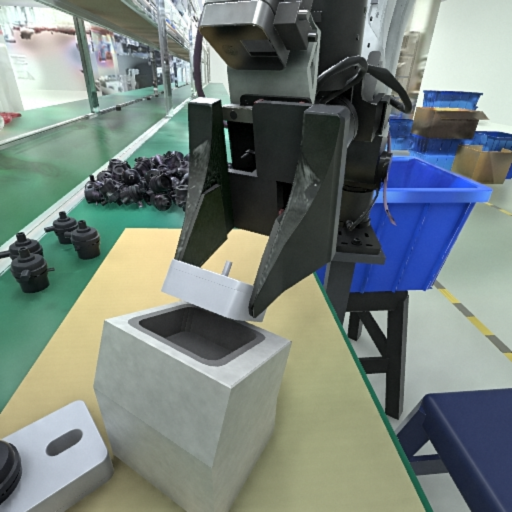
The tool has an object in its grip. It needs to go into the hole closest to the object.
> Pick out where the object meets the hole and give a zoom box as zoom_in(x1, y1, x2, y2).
zoom_in(100, 210, 310, 420)
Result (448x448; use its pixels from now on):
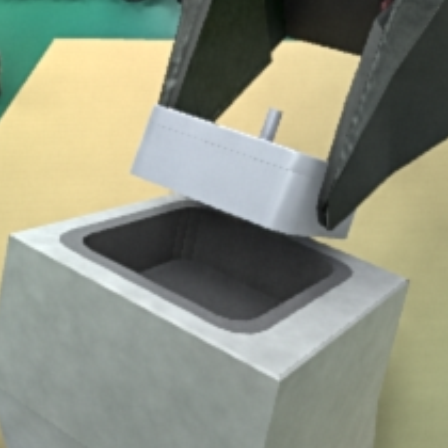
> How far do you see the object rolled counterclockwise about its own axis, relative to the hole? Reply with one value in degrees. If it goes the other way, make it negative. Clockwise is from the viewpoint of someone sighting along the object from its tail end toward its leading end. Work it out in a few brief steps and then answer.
Across its leading end, its midline runs from x=171, y=179 to x=321, y=237
Matched to the hole, that would run from x=172, y=179 to x=321, y=237
So it's rolled about 1° counterclockwise
Answer: 1
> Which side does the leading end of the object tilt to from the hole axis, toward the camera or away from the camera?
Toward
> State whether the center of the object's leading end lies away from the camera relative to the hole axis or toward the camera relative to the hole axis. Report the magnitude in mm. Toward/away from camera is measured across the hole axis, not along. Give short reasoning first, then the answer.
Leading end at x=242, y=207, hole at x=214, y=254
Gap along the axis ≈ 9.6 mm
Pushed straight in, it lands at x=236, y=236
Its miss has a component of 21.7 px away from the camera
Scale that way ≈ 1.35 px/mm
Offset = 21.7 / 1.35 = 16.1 mm
Answer: Away, 16.1 mm
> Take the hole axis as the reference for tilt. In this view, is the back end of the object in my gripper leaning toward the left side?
No
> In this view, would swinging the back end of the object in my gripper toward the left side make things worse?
No
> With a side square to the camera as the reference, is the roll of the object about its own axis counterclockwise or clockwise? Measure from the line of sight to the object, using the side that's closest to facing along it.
Clockwise
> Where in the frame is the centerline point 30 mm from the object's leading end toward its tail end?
x=275, y=113
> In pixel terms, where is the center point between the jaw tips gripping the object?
x=234, y=163
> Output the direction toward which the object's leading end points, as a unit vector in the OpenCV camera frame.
[-0.32, 0.94, -0.09]
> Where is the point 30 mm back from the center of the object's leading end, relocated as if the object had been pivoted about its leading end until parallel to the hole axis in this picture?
x=264, y=111
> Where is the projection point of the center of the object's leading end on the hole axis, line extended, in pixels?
x=221, y=222
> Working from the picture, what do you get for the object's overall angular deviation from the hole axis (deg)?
16°
